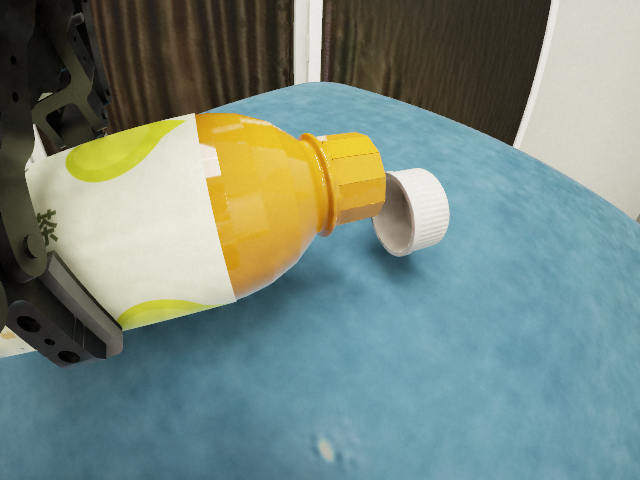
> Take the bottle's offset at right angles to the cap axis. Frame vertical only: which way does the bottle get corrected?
Toward the bottom
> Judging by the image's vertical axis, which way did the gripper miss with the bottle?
Up
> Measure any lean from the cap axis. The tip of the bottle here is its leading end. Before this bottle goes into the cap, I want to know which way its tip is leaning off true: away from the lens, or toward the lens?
Away from the lens
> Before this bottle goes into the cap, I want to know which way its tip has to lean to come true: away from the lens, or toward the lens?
Toward the lens
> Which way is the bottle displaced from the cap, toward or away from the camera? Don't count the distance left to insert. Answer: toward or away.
toward
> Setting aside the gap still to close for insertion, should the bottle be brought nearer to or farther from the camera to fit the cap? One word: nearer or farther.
farther
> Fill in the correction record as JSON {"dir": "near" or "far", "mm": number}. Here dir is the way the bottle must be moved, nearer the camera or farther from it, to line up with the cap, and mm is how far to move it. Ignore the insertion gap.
{"dir": "far", "mm": 16}
